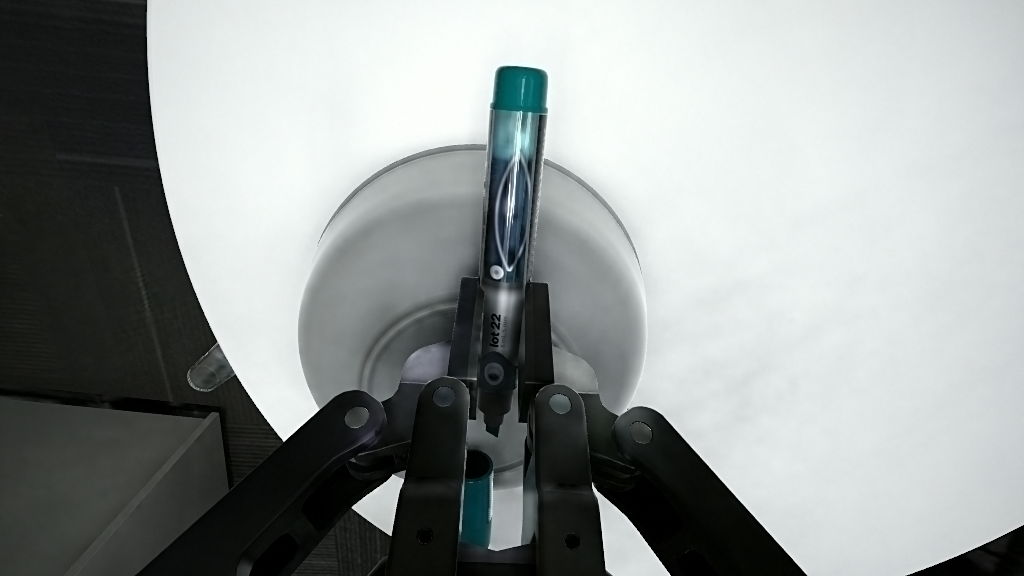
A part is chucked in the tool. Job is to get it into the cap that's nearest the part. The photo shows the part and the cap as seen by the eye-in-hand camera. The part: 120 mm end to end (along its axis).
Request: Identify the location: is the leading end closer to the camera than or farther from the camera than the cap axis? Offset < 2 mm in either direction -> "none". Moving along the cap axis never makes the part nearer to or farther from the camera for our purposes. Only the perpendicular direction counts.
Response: none
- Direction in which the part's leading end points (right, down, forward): [-0.08, 0.91, 0.41]
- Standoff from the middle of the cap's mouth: 15.7 mm
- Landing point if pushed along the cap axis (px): (491, 466)
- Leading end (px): (494, 433)
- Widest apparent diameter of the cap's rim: 36 px
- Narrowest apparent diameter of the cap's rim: 27 px
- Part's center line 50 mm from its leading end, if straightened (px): (505, 310)
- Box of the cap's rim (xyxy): [453, 451, 489, 478]
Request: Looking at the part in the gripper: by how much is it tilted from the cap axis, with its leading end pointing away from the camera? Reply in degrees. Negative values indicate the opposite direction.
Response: 1.2
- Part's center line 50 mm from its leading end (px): (504, 312)
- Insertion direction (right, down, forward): [-0.08, 0.92, 0.39]
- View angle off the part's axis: 47.4°
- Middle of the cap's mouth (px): (471, 464)
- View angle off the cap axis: 44.8°
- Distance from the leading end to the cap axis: 7.5 mm
